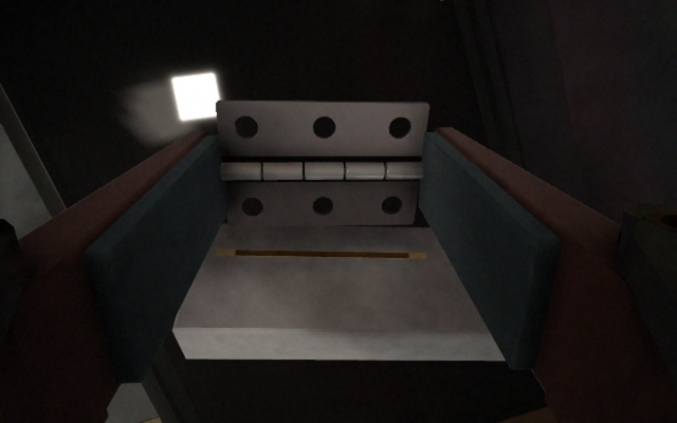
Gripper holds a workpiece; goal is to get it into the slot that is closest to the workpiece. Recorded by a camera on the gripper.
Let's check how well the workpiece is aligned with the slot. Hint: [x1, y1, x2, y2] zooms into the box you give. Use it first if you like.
[100, 0, 460, 360]
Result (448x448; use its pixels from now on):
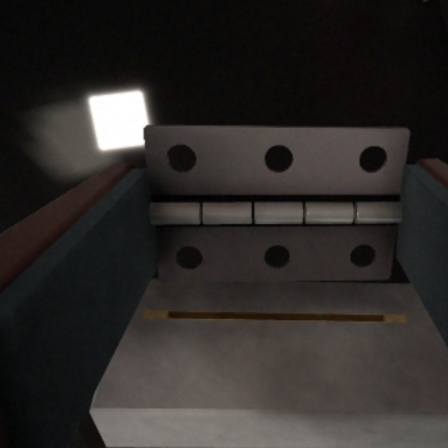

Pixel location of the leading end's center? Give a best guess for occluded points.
[276, 280]

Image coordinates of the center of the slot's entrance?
[276, 316]

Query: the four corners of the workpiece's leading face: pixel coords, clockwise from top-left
[160, 280], [388, 277], [390, 280], [159, 283]

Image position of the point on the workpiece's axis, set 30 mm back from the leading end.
[279, 142]

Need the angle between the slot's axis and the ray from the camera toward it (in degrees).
38°

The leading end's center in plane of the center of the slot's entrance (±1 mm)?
No

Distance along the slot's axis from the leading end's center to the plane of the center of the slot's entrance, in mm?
12 mm

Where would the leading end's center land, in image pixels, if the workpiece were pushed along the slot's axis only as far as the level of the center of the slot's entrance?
[275, 315]

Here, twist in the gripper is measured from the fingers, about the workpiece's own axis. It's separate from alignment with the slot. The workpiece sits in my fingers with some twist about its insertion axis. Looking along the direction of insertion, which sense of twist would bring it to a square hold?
Clockwise

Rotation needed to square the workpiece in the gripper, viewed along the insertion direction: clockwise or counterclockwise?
Clockwise

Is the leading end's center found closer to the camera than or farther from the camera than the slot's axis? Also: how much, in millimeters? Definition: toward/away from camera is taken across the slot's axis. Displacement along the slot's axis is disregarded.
0 mm

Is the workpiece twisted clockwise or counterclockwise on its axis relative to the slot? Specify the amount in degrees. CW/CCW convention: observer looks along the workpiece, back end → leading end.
Counterclockwise, 3°

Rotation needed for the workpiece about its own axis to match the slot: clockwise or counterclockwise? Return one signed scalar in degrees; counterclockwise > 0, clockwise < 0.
-3

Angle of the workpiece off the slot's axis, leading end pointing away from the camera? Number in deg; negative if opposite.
-17
